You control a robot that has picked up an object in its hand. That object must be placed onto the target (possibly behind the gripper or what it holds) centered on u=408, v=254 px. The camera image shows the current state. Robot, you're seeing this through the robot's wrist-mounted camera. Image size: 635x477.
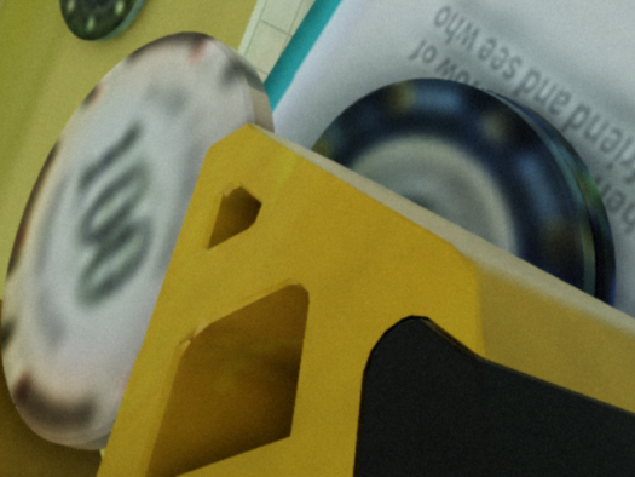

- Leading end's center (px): [138, 229]
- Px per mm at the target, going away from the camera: 7.4
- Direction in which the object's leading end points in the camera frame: [0.76, 0.43, 0.49]
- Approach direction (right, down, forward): [0.73, 0.23, 0.64]
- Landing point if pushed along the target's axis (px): [341, 249]
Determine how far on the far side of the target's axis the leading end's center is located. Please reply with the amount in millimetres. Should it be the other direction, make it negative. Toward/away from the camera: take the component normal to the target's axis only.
9.7
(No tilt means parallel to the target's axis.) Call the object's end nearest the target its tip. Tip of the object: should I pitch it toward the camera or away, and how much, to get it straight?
Away, 6°
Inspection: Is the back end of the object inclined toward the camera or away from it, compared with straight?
The back end is inclined 6° away from the camera.
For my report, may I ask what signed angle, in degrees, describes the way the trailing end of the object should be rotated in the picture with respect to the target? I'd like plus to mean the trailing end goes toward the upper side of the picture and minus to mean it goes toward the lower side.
-13°
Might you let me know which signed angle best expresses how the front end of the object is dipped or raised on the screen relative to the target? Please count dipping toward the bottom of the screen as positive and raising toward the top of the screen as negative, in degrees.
+13°
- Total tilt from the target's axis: 14°
